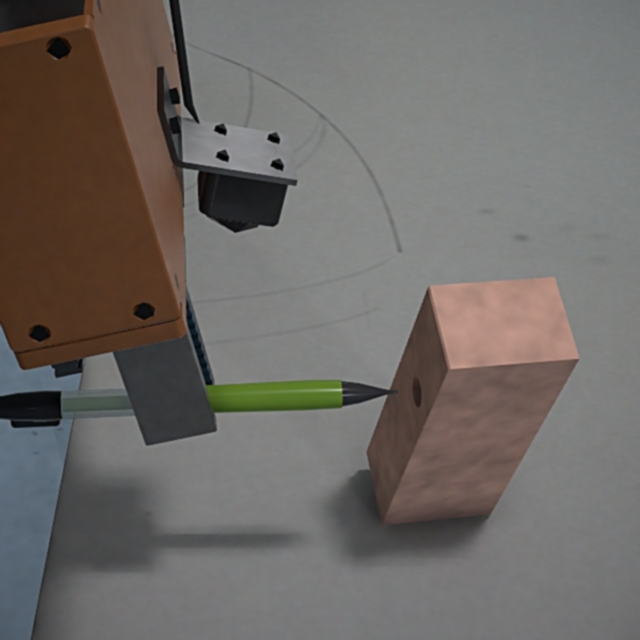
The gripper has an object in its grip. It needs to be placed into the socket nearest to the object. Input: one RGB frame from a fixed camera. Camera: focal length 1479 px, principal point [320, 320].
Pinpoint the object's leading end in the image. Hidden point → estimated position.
[398, 391]
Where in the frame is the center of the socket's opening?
[417, 392]
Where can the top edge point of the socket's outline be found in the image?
[415, 376]
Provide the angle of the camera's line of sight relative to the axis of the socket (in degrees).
74.1 degrees
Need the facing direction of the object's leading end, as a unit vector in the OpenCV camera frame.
[1.00, -0.04, 0.09]
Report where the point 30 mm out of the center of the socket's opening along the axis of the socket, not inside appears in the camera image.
[330, 399]
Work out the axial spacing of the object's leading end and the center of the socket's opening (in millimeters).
8.5 mm
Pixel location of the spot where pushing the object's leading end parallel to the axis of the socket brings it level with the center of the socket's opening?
[422, 389]
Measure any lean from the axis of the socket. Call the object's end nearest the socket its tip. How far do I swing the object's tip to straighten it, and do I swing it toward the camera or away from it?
7.3°, away from the camera
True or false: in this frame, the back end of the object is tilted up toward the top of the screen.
True
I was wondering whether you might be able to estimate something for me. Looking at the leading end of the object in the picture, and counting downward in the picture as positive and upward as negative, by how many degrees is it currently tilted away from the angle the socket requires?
+2.5°
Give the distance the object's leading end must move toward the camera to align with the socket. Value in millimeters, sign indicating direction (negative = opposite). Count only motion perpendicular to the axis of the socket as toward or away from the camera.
-7.3
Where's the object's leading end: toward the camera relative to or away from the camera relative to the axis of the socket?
toward
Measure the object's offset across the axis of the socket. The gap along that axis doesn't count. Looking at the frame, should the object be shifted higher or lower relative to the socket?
Lower
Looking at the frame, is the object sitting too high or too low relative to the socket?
Too high
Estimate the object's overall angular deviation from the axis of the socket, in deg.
7.7 degrees
